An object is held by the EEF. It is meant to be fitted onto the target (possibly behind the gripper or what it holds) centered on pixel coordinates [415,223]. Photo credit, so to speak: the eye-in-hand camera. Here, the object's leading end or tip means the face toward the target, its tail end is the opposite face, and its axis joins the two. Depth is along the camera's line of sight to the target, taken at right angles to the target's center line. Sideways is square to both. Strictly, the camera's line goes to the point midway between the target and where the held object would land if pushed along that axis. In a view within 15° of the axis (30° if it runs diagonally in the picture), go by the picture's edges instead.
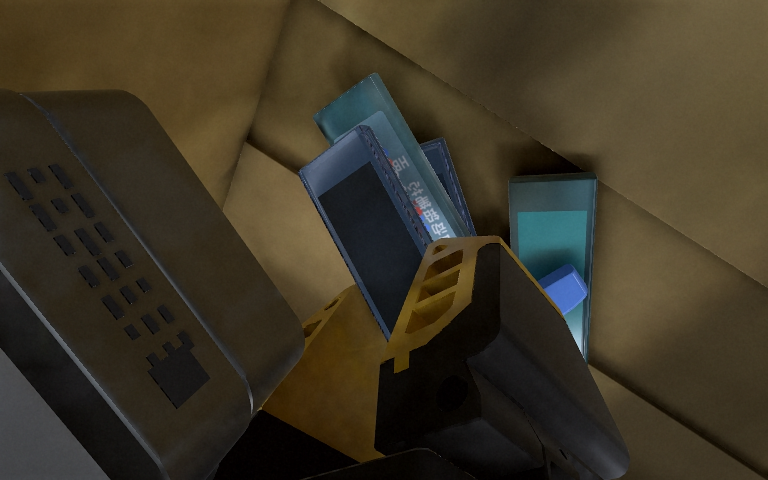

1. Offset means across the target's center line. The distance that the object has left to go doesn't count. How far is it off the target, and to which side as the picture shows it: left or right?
5.7 mm to the right
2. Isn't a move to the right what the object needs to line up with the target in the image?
No
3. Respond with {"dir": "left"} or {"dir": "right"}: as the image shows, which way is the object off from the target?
{"dir": "right"}
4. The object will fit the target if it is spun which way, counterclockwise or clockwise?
clockwise
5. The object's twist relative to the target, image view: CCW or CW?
CCW
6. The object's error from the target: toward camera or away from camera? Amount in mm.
Away from camera, 2.9 mm.
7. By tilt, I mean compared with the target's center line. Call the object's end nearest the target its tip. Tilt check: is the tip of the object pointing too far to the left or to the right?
right
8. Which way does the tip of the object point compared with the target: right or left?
Right
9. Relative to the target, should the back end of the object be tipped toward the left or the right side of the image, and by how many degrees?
Toward the right side, 13 degrees
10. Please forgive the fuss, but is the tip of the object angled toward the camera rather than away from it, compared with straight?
No
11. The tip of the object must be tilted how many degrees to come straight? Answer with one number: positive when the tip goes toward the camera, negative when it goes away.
+12°
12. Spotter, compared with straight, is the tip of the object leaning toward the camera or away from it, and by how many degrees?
Away from the camera, 12°
